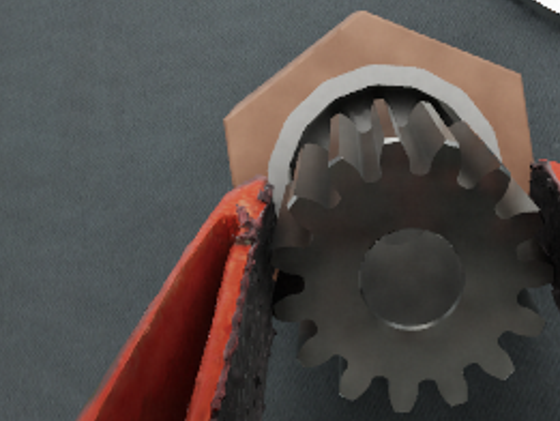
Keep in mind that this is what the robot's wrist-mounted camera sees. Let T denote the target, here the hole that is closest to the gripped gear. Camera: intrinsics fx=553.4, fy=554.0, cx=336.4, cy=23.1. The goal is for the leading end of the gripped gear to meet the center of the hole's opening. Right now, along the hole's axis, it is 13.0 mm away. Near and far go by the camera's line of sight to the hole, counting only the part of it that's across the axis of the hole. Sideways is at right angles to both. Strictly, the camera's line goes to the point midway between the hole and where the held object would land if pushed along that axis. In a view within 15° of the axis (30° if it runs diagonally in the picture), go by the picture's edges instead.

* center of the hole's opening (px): (387, 184)
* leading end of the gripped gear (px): (394, 206)
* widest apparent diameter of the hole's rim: 200 px
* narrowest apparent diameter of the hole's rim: 194 px
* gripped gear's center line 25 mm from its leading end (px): (411, 277)
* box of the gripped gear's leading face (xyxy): [285, 98, 505, 310]
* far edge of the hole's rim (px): (432, 272)
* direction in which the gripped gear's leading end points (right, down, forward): [0.01, -0.09, 1.00]
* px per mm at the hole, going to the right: 4.6
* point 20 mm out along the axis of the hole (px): (403, 215)
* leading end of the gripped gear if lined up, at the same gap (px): (397, 203)
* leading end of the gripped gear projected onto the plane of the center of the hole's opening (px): (384, 186)
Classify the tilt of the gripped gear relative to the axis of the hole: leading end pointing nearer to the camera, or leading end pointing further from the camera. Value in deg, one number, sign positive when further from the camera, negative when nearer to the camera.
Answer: -3
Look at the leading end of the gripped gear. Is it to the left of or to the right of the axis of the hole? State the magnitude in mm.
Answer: left, 0.8 mm
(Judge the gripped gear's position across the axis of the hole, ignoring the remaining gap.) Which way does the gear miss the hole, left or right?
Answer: left
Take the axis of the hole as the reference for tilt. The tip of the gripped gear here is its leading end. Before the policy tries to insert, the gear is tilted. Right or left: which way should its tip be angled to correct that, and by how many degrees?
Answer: Left, 6 degrees
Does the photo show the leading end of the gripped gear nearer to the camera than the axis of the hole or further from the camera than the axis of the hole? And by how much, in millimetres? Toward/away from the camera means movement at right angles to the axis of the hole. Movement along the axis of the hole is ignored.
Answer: further, 0.3 mm
